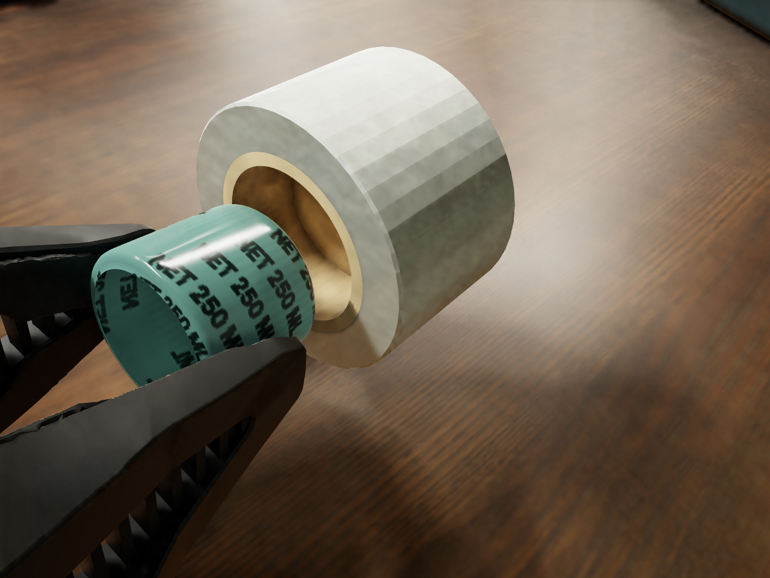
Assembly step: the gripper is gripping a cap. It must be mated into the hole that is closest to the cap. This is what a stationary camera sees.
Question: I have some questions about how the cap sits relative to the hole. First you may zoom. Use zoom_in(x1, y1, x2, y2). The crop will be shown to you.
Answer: zoom_in(20, 30, 380, 390)
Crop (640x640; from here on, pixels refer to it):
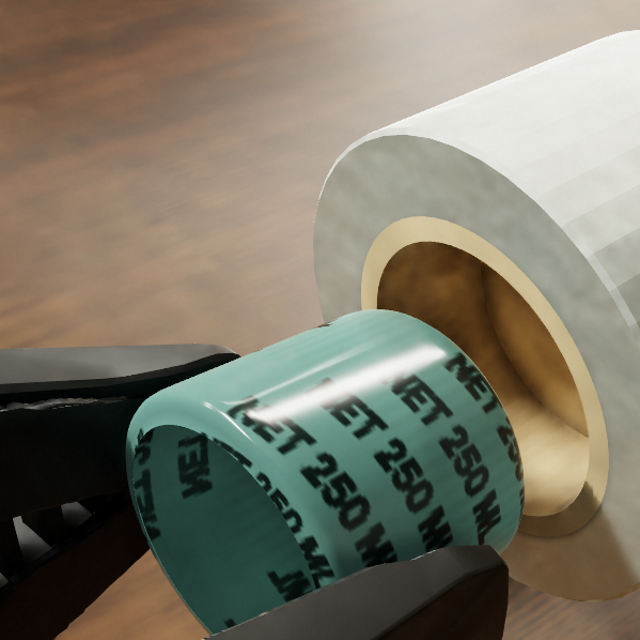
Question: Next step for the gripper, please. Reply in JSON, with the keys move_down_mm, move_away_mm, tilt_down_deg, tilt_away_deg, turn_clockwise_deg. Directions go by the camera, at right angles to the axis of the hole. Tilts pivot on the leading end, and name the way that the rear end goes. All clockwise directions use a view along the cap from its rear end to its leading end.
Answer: {"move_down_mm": -1.9, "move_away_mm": -4.0, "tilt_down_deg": 1, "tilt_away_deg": 7, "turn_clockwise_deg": 0}
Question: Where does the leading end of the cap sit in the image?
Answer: (429, 434)
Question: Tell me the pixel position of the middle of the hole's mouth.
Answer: (477, 384)
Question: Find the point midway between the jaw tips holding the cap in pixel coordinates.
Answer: (365, 490)
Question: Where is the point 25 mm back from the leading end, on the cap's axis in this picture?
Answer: (251, 537)
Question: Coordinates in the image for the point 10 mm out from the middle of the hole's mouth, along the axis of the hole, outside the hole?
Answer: (410, 425)
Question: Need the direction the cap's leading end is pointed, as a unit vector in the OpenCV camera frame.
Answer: [0.58, -0.43, 0.69]
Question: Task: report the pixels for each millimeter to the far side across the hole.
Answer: 4.6
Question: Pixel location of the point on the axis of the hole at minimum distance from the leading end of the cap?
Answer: (434, 410)
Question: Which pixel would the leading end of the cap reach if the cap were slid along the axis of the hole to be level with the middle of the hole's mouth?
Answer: (471, 408)
